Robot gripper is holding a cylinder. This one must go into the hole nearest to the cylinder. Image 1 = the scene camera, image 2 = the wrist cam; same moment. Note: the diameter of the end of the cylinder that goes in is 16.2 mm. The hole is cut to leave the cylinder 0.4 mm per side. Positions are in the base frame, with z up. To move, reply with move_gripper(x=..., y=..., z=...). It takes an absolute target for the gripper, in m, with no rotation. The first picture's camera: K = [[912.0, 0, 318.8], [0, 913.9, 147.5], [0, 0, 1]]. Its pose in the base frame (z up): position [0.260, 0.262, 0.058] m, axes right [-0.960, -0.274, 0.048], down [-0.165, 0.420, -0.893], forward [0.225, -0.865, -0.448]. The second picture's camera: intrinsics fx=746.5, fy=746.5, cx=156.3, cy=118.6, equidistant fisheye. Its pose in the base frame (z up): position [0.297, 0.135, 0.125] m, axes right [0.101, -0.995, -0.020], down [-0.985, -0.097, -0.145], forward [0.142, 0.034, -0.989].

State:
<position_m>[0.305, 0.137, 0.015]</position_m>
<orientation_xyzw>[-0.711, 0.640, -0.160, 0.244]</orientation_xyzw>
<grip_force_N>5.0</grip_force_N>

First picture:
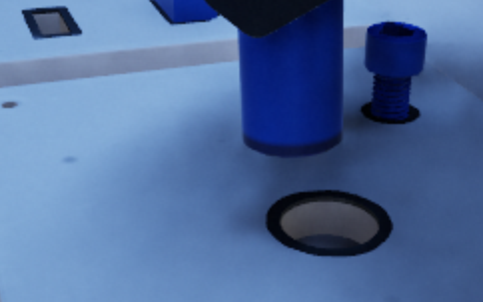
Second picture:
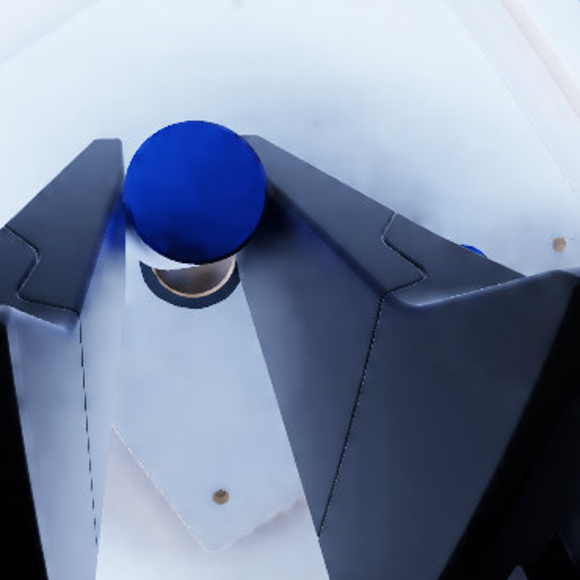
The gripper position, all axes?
[0.305, 0.137, 0.015]
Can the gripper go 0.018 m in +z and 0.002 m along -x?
move_gripper(x=0.303, y=0.137, z=0.033)
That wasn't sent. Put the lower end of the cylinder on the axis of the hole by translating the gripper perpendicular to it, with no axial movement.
move_gripper(x=0.299, y=0.131, z=0.015)
